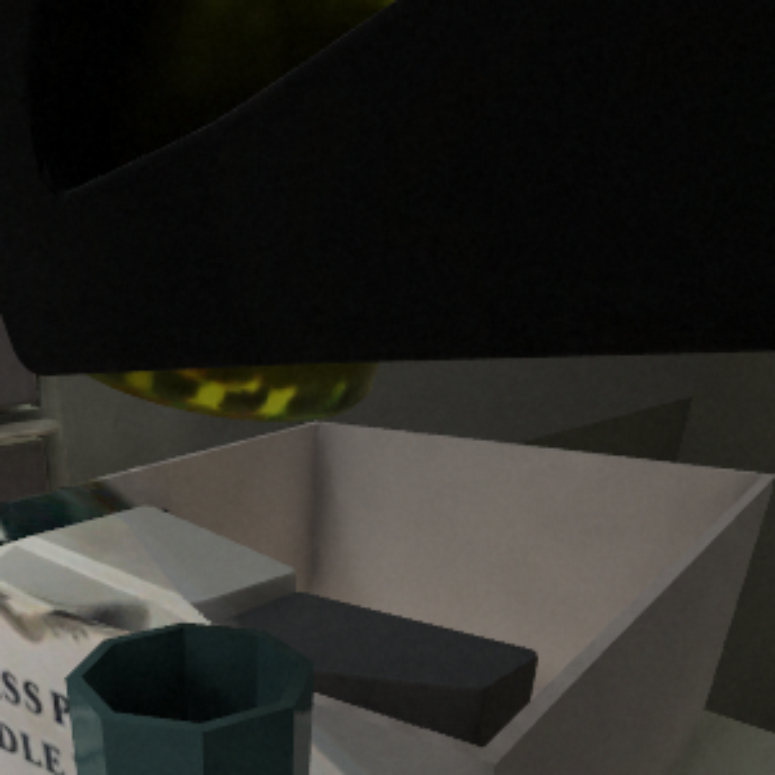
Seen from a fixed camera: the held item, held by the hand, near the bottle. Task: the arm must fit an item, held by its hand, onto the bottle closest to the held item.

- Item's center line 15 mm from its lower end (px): (238, 152)
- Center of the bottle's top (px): (192, 670)
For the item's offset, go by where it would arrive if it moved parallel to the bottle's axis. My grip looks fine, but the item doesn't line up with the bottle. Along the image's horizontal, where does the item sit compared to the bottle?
To the right of it.
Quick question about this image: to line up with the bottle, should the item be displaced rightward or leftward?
It should be displaced leftward.
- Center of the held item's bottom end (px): (204, 359)
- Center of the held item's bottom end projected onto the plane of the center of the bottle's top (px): (211, 640)
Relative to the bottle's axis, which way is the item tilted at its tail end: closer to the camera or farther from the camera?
Closer
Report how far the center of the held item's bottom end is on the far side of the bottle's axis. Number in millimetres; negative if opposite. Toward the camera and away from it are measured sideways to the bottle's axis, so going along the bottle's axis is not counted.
7
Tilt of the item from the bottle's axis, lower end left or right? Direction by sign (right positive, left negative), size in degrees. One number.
-11
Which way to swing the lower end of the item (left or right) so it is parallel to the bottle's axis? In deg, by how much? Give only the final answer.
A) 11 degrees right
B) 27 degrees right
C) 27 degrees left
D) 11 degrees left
A
